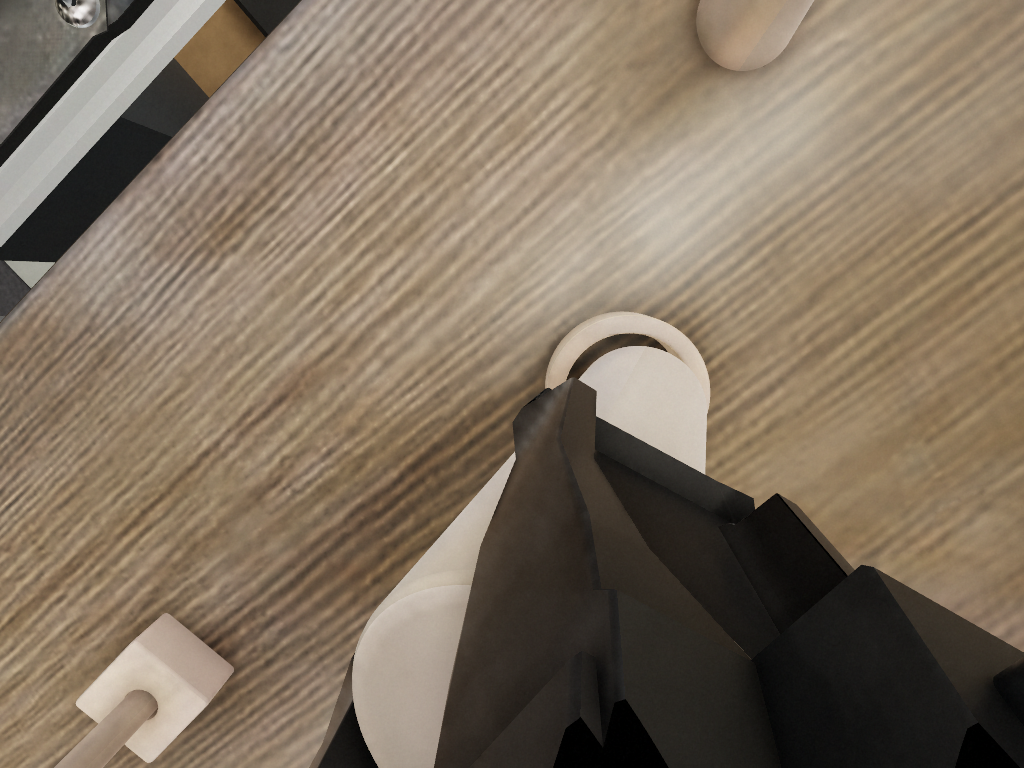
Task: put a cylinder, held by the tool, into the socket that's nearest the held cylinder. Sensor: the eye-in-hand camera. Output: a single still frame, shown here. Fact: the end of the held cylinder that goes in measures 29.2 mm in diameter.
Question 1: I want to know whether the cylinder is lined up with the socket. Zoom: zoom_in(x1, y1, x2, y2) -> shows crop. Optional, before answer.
zoom_in(510, 280, 760, 530)
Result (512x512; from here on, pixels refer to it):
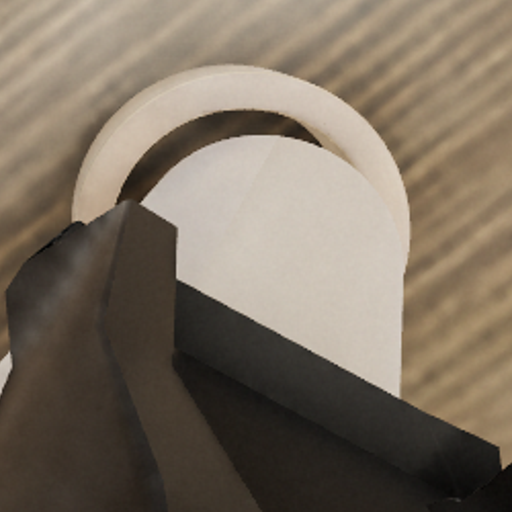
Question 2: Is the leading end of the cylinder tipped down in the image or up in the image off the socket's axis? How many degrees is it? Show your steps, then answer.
Leading end at (263, 264)
10 mm back along its center line: (251, 293)
If it were straight, that would be at (280, 286)
The difference has a component of 7.9 px down in the image
At about 9.52 px/mm, that's 7.9 / 9.52 = 0.8 mm
Its tail end leans asin(0.8 / 10) = 5° that way, so its leading end points up in the image
Final answer: up, 5°
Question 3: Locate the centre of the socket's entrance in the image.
(241, 239)
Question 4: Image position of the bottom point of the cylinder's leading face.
(259, 386)
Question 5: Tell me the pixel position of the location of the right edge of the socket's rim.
(374, 241)
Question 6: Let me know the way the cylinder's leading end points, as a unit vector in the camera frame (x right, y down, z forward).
[0.33, -0.25, 0.91]
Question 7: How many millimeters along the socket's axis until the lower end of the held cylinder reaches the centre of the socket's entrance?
Can't tell exactly when looking along the axis: roughly 8 to 23 mm. A look from the side would settle it.
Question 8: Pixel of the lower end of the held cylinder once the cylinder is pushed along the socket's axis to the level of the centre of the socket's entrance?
(245, 240)
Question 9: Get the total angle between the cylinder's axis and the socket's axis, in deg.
17°
